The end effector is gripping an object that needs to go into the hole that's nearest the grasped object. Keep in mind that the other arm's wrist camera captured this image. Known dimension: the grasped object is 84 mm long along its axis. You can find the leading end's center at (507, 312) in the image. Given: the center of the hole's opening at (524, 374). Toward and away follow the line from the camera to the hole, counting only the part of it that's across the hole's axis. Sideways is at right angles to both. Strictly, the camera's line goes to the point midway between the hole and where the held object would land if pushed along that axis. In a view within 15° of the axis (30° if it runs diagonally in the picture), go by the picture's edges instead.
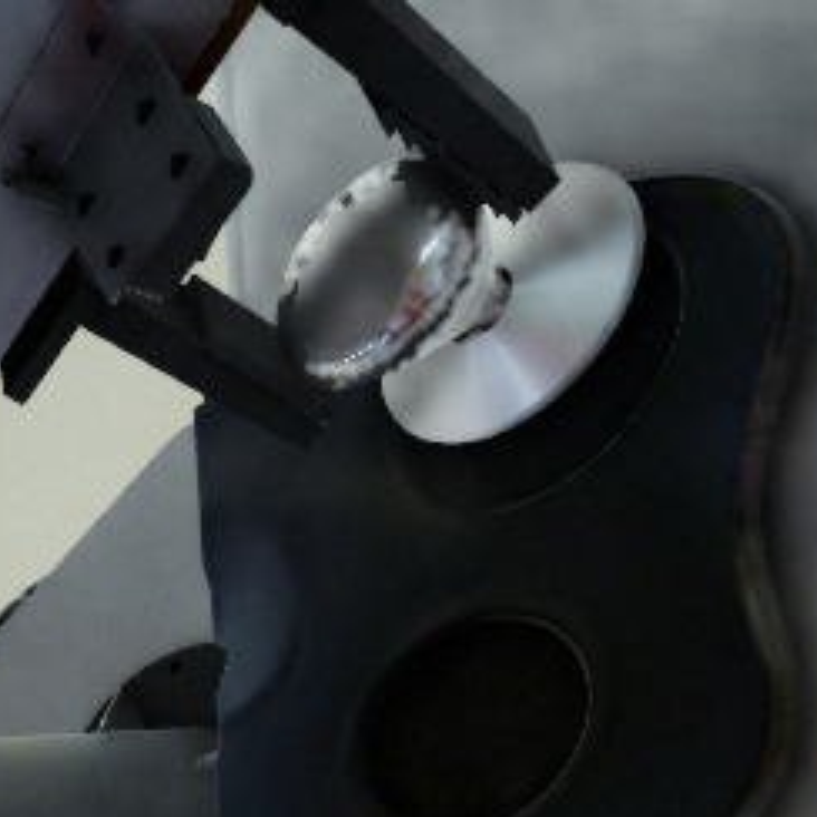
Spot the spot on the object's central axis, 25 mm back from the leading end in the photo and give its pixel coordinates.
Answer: (465, 301)

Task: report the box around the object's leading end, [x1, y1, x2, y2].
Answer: [389, 165, 645, 442]

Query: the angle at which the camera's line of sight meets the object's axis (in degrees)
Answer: 25.7

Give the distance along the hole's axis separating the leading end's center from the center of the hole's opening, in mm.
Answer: 4.7

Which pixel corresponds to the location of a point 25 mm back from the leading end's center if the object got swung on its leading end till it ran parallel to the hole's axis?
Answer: (458, 301)

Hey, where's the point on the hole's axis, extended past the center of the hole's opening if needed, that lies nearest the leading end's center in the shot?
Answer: (515, 372)

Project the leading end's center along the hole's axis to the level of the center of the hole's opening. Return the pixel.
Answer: (515, 314)

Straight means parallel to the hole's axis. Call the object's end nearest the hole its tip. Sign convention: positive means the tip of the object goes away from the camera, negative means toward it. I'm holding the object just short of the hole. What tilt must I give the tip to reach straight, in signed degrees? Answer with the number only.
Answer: -4.2

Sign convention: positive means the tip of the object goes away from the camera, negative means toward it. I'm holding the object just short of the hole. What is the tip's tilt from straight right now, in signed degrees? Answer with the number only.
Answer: 4.2

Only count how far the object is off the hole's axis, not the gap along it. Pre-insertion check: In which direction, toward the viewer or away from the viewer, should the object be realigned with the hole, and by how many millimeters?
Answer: Toward the viewer, 11.6 mm

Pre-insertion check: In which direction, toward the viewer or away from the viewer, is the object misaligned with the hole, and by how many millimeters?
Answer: Away from the viewer, 11.6 mm
